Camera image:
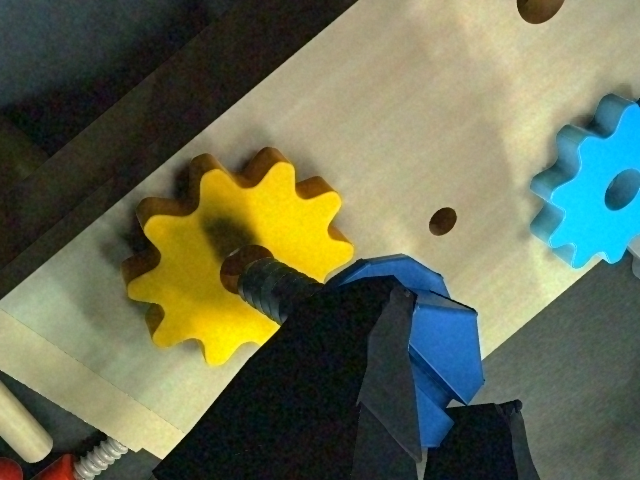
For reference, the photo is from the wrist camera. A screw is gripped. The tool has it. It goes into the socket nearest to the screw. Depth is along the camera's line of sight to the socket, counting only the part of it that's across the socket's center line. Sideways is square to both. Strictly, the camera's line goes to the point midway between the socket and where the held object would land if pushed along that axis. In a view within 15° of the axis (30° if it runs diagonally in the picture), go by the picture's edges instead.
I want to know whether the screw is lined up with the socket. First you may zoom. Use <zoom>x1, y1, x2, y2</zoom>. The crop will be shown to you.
<zoom>190, 190, 340, 340</zoom>
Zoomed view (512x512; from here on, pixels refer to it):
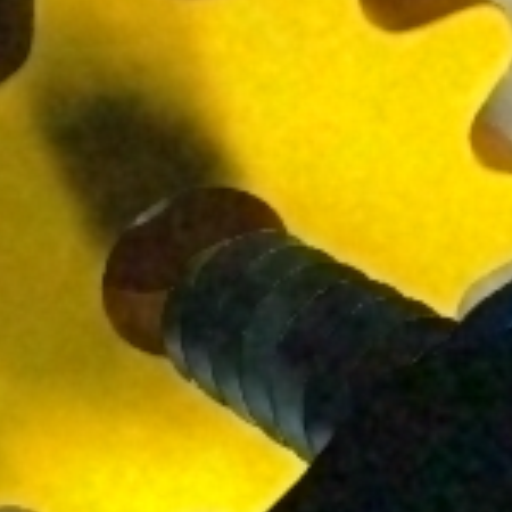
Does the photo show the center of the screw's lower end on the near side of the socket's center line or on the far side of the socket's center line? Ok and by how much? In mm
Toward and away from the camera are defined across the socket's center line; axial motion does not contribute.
far side, 0.4 mm
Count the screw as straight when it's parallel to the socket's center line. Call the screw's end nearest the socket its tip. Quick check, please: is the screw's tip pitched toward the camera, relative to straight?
No
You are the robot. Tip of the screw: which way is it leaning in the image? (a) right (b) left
b
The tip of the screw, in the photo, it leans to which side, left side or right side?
left
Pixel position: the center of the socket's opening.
(198, 274)
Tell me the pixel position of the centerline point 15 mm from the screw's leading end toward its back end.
(345, 381)
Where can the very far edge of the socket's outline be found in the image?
(240, 340)
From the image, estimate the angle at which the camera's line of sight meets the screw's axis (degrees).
32.1°
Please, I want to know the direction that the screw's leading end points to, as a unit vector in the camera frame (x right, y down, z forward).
[-0.53, -0.22, 0.82]
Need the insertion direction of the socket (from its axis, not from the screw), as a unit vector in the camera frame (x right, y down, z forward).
[-0.40, -0.47, 0.78]
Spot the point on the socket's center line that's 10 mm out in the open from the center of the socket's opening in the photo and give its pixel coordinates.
(248, 354)
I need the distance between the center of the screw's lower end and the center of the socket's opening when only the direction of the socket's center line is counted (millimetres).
5.1 mm
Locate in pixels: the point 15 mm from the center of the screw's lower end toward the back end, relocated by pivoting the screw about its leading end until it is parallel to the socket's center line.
(313, 442)
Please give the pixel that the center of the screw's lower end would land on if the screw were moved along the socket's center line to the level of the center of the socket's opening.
(207, 274)
